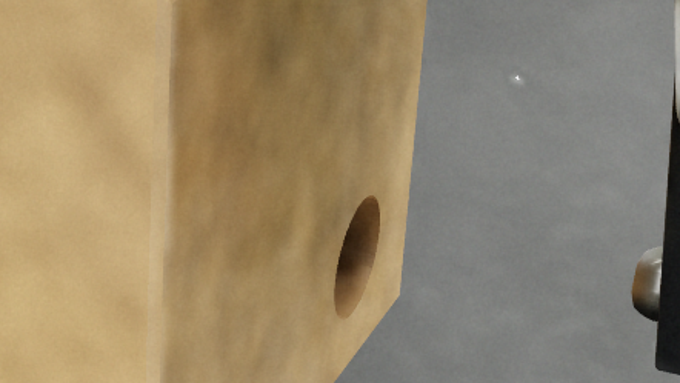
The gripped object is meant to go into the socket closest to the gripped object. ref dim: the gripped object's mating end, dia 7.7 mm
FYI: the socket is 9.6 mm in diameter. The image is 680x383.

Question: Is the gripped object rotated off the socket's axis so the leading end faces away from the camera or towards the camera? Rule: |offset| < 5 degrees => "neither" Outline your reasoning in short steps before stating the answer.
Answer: If it were straight, the gripped object would be seen about 80° from end-on
It's seen about 78° from end-on
Its back end leans 80 - 78 = 2° towards the camera, so its leading end points away from the camera
Final answer: neither
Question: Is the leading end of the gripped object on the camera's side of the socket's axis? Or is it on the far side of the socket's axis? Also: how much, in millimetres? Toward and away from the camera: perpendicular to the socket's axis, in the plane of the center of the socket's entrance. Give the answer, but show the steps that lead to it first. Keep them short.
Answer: Leading end at (638, 279), socket at (357, 257)
Gap along the axis ≈ 21.4 mm
Pushed straight in, it lands at (362, 209)
Its miss has a component of 6.4 px towards the camera
Scale that way ≈ 3.69 px/mm
Offset = 6.4 / 3.69 = 1.7 mm
Final answer: camera's side, 1.7 mm
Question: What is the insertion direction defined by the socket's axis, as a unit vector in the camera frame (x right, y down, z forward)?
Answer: [-0.94, -0.26, 0.21]
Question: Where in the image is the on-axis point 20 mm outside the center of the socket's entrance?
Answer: (611, 322)
